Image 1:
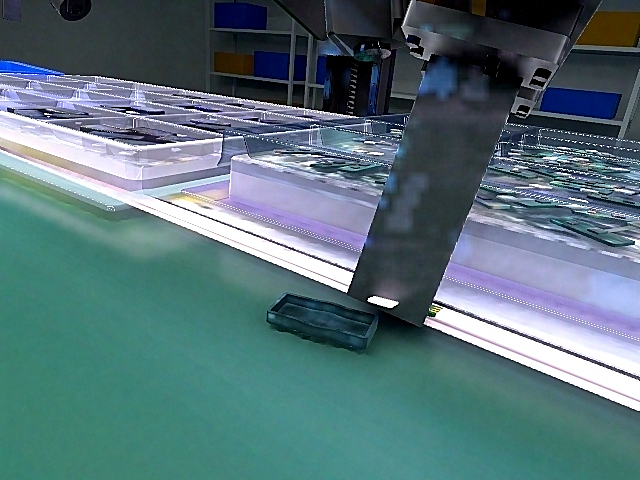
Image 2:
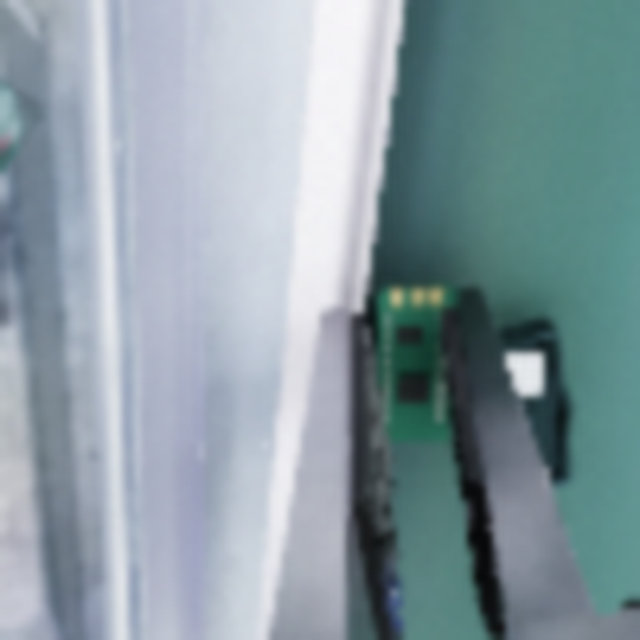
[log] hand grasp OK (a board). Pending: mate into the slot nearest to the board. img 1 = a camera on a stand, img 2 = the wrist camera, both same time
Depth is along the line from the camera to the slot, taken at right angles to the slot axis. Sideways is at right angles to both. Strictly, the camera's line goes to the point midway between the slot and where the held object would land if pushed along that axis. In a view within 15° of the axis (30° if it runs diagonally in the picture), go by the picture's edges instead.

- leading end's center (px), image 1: (396, 302)
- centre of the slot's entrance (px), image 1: (323, 313)
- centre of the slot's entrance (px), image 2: (521, 423)
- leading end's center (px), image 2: (414, 364)
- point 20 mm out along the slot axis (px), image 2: (572, 511)
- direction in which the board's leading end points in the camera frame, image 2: [-0.05, -0.58, 0.81]
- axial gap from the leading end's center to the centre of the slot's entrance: 2.0 mm
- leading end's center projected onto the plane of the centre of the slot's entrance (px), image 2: (410, 356)
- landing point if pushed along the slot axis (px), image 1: (395, 307)
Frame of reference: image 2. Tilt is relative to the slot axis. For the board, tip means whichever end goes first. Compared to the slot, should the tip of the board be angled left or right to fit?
Left.
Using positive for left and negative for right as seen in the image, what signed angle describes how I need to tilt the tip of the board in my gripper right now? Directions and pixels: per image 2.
13°
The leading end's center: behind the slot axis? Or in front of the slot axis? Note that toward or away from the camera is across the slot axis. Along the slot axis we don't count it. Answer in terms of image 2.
in front
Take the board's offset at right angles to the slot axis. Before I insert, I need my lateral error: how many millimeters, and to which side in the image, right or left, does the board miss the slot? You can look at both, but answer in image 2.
9.9 mm, left
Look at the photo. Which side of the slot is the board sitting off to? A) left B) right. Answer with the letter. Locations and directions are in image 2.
A
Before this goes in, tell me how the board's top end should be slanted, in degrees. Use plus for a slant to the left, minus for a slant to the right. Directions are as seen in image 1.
+3°
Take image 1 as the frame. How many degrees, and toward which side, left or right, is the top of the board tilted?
3 degrees, right
